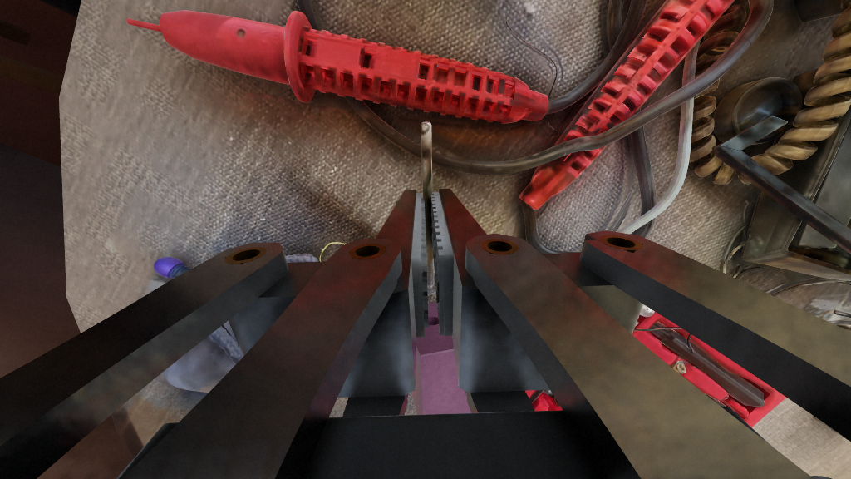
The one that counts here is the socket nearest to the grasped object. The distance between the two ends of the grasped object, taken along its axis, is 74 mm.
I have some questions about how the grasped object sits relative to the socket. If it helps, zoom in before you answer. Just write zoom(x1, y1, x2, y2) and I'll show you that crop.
zoom(310, 200, 500, 390)
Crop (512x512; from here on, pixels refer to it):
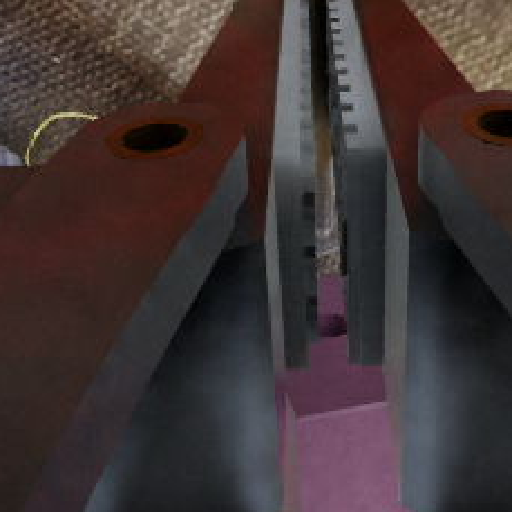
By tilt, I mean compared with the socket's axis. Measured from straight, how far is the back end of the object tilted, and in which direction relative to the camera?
18.0°, toward the camera
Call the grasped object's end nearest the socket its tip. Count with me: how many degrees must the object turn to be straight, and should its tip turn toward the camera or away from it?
18.0 degrees, toward the camera.
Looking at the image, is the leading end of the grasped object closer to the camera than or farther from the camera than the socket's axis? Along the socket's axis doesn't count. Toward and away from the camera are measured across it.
Closer
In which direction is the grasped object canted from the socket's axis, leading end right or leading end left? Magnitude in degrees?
0.2 degrees left
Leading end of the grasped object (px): [323, 245]
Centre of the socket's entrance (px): [328, 325]
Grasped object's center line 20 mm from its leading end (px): [321, 152]
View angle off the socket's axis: 59.3 degrees
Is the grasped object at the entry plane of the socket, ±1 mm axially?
No
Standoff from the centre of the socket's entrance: 2.0 cm
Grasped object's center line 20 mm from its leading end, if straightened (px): [320, 135]
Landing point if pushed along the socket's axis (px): [326, 349]
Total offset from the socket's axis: 0.8 cm
